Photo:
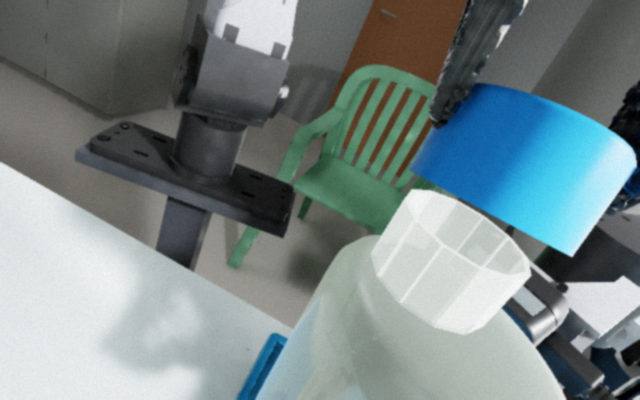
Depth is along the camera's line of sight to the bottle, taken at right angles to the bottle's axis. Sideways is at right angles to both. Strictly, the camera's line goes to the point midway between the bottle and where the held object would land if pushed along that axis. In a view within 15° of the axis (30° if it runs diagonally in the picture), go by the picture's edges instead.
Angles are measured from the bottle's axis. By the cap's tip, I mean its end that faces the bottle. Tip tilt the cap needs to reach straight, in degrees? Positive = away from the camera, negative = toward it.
+16°
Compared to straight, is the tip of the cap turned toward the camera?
Yes
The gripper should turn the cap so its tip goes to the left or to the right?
So the tip goes to the left.
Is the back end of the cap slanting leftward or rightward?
It slants leftward.
